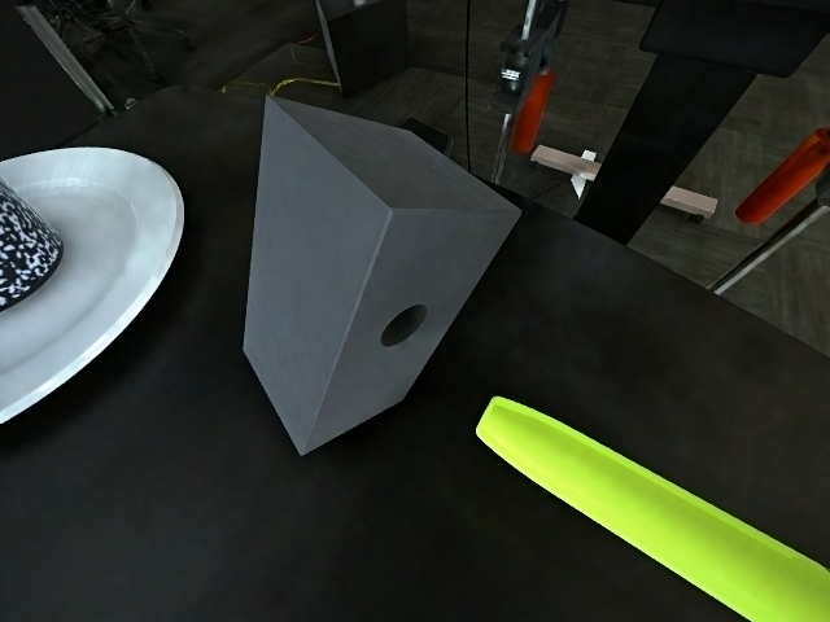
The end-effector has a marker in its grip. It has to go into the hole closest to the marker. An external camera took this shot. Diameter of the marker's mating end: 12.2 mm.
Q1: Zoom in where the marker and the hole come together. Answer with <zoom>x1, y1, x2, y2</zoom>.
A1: <zoom>310, 172, 760, 622</zoom>
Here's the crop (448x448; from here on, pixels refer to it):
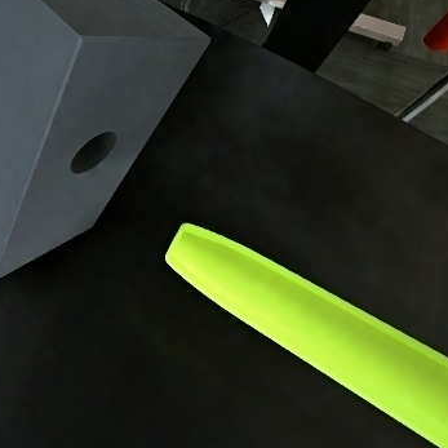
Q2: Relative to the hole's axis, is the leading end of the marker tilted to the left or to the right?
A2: left
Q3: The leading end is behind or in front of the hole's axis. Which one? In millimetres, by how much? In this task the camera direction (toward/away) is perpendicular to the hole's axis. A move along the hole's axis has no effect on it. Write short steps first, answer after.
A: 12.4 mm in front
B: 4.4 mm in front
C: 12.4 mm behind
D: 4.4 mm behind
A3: Leading end at [173, 240], hole at [94, 153]
Gap along the axis ≈ 28.2 mm
Pushed straight in, it lands at [90, 146]
Its miss has a component of 7.4 px toward the viewer
Scale that way ≈ 1.69 px/mm
Offset = 7.4 / 1.69 = 4.4 mm
Final answer: B
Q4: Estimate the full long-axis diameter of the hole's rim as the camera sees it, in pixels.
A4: 58
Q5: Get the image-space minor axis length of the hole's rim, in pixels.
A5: 24
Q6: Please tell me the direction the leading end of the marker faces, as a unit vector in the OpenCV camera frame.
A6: [-0.83, -0.43, 0.35]
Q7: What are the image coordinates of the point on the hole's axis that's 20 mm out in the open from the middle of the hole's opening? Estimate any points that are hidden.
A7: [147, 214]
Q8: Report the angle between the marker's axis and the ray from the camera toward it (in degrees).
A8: 88
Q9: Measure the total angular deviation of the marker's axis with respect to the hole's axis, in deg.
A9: 19
